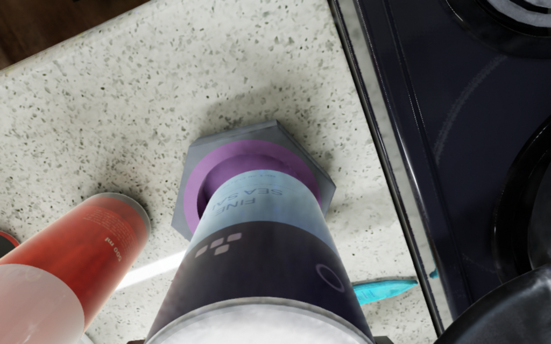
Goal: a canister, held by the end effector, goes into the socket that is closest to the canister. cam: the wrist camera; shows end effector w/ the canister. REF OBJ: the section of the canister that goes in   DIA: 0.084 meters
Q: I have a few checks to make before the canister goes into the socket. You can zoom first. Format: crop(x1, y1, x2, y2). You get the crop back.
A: crop(90, 14, 420, 344)
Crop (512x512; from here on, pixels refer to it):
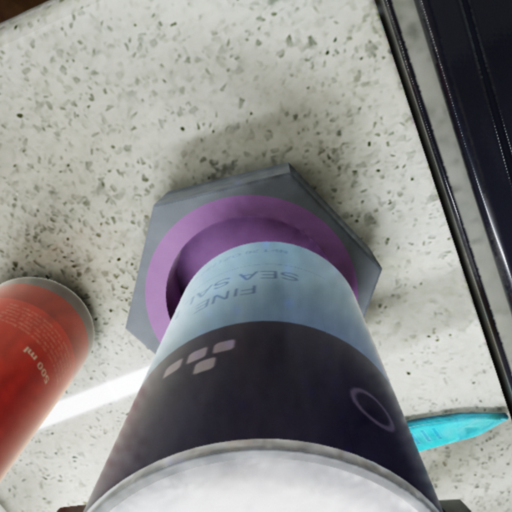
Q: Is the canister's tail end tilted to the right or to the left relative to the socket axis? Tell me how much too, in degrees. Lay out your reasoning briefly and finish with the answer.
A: Leading end at [269, 330]
50 mm back along its center line: [269, 391]
If it were straight, that would be at [267, 391]
The difference has a component of 1.3 px to the right
At about 2.77 px/mm, that's 1.3 / 2.77 = 0.5 mm
Its tail end leans asin(0.5 / 50) = 1° that way, so its leading end points to the left
=> right, 1°
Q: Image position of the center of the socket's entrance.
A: [252, 299]
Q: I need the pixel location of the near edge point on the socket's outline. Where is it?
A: [257, 215]
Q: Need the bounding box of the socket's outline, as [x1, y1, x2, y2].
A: [165, 216, 337, 375]
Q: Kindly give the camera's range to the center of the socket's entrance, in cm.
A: 26.7 cm
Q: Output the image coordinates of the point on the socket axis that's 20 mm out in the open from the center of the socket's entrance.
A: [250, 315]
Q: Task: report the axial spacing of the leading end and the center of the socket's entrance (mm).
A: 33.9 mm
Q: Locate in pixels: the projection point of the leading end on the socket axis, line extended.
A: [249, 328]
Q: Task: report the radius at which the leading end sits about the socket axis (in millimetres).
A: 9.1 mm
